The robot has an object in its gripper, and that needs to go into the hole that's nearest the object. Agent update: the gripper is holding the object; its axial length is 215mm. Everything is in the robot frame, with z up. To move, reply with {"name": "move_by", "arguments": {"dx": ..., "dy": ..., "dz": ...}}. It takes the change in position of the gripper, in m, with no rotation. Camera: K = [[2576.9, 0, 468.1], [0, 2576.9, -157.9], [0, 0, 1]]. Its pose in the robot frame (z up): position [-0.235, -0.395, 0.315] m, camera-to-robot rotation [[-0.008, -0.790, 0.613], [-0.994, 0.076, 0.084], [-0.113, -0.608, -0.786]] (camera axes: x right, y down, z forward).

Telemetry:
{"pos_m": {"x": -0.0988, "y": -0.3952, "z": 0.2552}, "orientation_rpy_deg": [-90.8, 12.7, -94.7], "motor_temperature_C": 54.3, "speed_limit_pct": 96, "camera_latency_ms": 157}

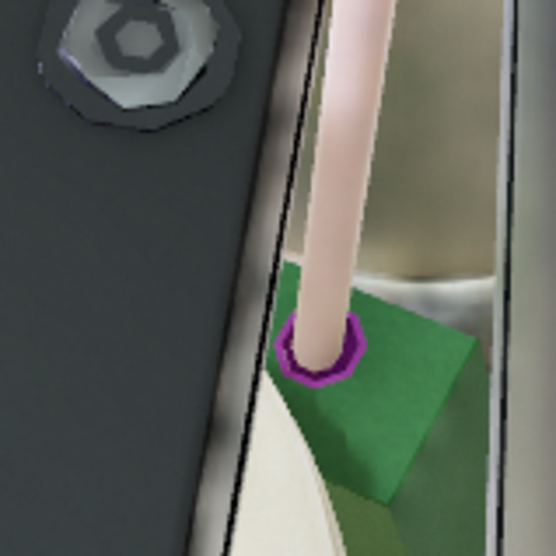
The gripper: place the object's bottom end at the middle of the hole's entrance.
{"name": "move_by", "arguments": {"dx": 0.0015, "dy": -0.0001, "dz": -0.0015}}
